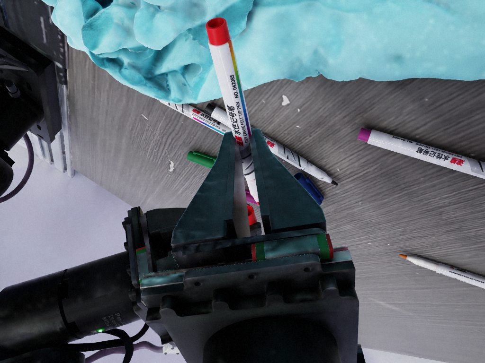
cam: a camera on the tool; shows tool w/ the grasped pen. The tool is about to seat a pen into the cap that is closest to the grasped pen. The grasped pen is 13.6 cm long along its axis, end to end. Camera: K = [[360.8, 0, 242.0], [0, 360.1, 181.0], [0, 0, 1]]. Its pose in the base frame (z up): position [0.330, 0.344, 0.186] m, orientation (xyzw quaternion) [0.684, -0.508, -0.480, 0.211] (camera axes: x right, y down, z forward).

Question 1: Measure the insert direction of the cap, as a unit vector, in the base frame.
[-0.97, -0.23, 0.03]

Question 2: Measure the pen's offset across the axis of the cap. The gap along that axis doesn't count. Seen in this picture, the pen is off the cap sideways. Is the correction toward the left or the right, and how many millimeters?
Toward the left, 10.1 mm

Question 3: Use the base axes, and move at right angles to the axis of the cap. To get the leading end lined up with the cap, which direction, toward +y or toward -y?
+y

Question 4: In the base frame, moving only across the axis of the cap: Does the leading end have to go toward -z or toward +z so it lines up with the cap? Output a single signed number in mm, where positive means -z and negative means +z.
-4.7

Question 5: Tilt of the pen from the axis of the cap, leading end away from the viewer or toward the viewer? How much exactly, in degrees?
0°

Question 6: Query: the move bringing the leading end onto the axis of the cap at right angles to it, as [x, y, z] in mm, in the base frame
[-1.9, 8.9, 4.7]

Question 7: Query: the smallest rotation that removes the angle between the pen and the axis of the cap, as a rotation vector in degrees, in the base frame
[0, 0, 0]

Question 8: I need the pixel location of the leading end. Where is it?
(259, 204)

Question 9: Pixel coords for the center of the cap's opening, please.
(246, 210)

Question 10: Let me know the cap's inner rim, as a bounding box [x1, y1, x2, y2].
[240, 205, 252, 216]

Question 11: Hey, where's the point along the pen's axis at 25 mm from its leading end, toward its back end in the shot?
(254, 184)

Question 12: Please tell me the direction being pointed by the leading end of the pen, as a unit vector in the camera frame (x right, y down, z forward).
[0.16, 0.59, 0.79]

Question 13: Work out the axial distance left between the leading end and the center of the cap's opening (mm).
6.1 mm

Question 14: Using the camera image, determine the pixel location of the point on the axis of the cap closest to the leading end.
(244, 206)

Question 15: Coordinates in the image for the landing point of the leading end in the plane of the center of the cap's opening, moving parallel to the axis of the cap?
(260, 209)
